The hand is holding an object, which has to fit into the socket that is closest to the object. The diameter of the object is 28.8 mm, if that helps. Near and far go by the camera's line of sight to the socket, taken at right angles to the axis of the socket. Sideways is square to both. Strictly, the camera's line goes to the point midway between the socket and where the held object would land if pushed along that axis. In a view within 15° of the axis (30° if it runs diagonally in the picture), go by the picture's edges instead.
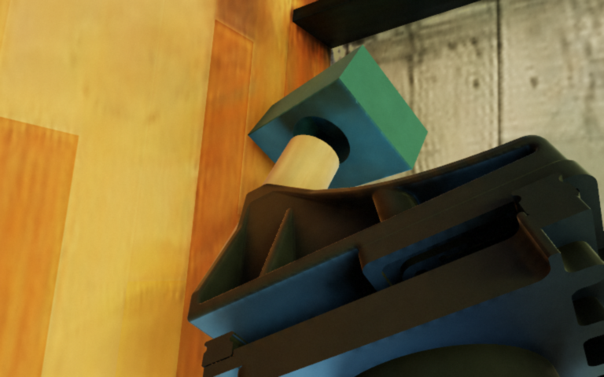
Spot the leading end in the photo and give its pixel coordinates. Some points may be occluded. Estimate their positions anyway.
(314, 154)
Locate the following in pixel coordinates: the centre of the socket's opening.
(320, 141)
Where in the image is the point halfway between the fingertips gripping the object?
(276, 209)
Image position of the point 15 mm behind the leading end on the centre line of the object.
(301, 175)
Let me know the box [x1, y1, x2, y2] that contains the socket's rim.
[292, 116, 349, 164]
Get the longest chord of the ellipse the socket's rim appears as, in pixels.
62
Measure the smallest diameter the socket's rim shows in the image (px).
41
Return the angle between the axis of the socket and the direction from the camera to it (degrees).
48.6
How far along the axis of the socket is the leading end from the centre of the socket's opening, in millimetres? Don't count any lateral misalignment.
10 mm
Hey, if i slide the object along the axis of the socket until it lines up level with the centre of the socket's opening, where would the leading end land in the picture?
(321, 142)
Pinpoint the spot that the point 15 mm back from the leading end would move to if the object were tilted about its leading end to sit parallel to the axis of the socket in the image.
(301, 173)
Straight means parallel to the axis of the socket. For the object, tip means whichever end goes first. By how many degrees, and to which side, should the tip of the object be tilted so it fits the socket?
2.4° to the right
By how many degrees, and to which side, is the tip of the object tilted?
2.4° to the left
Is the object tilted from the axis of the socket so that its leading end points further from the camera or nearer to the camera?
Nearer
